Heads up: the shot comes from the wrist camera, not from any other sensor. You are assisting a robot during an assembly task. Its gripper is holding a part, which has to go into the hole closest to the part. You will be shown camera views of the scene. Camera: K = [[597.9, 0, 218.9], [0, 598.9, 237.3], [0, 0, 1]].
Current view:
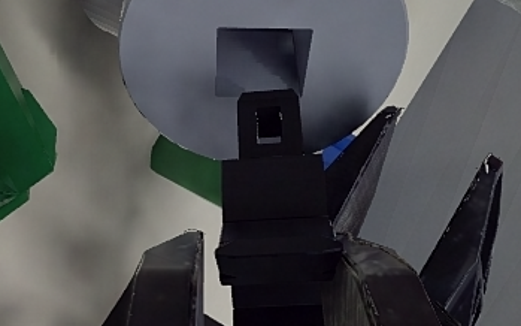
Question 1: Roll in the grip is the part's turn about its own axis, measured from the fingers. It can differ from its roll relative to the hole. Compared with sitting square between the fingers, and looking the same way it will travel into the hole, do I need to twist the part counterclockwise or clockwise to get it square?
clockwise

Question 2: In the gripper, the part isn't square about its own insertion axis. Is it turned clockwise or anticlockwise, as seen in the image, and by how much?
anticlockwise, 7°

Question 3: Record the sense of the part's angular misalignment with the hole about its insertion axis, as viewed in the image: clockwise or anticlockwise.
anticlockwise

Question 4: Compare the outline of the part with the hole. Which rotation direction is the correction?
Clockwise

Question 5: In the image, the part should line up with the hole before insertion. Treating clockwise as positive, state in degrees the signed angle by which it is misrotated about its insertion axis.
-7°

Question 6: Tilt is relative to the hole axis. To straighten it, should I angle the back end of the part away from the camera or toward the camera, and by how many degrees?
Toward the camera, 11 degrees

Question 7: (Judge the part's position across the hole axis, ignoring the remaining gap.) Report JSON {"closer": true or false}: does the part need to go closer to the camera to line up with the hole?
{"closer": true}

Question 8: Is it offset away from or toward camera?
Away

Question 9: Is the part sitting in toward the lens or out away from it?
out
